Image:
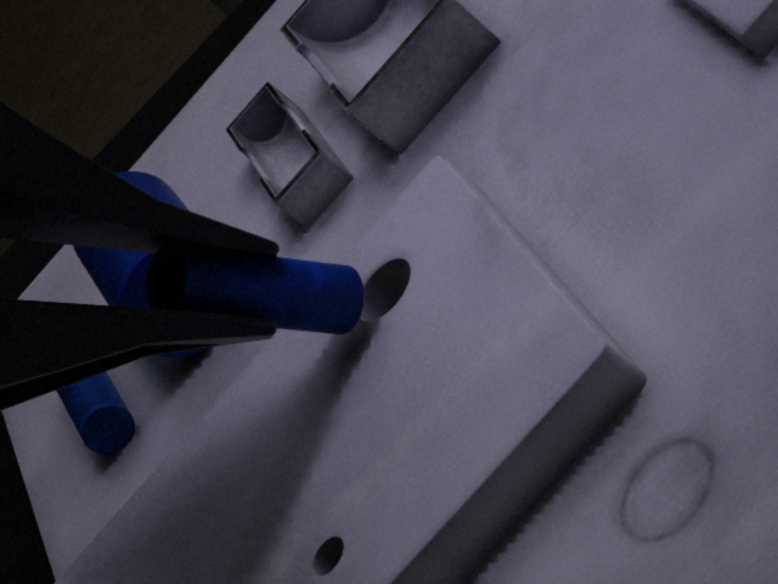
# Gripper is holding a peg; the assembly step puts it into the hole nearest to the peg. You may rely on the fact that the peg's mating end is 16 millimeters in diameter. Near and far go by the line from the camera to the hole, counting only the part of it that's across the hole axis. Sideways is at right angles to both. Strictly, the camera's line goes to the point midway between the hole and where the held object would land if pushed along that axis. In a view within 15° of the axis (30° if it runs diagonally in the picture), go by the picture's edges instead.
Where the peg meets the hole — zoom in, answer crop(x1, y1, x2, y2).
crop(90, 70, 510, 490)
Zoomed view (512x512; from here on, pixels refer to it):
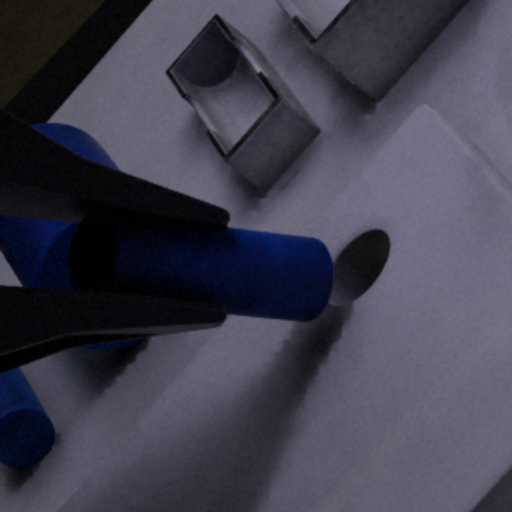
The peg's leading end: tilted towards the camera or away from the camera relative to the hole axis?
away
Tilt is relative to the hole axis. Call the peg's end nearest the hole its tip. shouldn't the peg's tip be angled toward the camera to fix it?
yes
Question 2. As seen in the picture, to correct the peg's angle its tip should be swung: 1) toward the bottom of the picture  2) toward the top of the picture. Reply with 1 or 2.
1
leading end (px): [309, 279]
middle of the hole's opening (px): [356, 266]
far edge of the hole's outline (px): [339, 253]
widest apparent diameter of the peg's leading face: 85 px
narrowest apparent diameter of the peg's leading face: 50 px
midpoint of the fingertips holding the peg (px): [225, 264]
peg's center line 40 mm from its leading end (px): [132, 260]
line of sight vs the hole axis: 60 degrees
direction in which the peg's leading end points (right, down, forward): [0.79, 0.09, 0.61]
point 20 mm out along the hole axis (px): [283, 210]
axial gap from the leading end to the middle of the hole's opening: 7.2 mm
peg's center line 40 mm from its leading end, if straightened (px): [156, 163]
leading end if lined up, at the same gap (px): [330, 246]
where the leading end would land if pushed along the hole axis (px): [336, 299]
